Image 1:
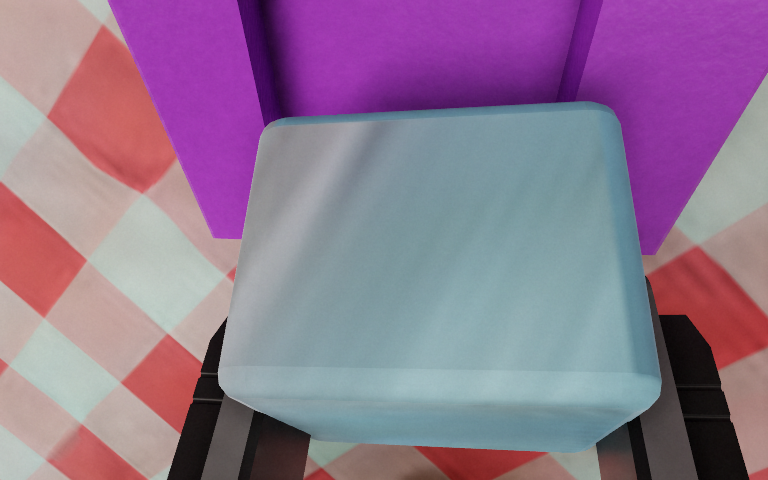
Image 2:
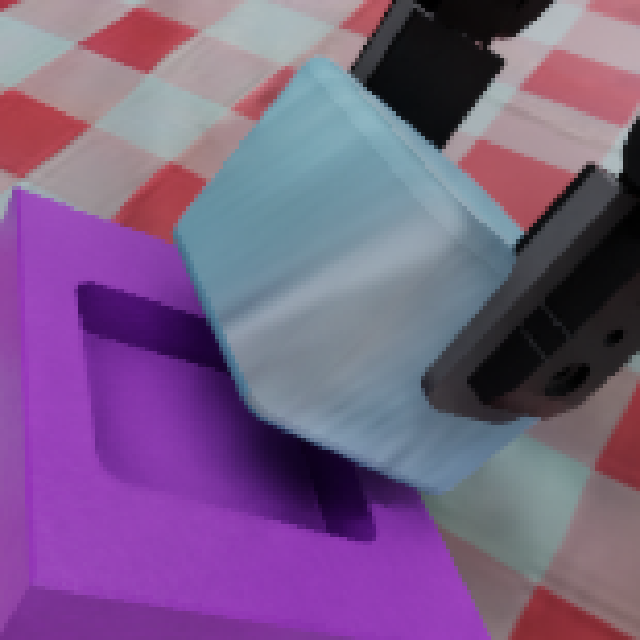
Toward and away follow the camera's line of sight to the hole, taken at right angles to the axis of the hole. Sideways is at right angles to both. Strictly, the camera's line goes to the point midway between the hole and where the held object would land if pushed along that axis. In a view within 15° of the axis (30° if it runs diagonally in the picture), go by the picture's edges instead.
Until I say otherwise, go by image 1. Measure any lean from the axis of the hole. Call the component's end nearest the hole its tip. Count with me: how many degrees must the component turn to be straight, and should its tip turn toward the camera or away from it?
11 degrees, away from the camera.

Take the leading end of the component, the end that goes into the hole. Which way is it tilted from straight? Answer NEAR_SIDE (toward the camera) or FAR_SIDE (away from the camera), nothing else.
NEAR_SIDE

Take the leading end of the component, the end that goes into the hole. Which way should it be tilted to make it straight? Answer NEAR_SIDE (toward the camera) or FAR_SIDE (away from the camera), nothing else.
FAR_SIDE

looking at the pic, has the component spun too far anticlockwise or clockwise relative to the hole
anticlockwise

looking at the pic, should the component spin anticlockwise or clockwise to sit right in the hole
clockwise

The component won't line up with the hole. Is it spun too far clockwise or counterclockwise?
It's spun 6° too far counterclockwise.

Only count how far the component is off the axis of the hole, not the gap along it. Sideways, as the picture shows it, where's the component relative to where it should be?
Too far right

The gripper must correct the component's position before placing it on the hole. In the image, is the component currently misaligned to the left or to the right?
To the right

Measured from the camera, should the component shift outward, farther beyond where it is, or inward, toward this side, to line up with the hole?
Inward

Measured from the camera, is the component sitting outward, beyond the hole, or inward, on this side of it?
Outward
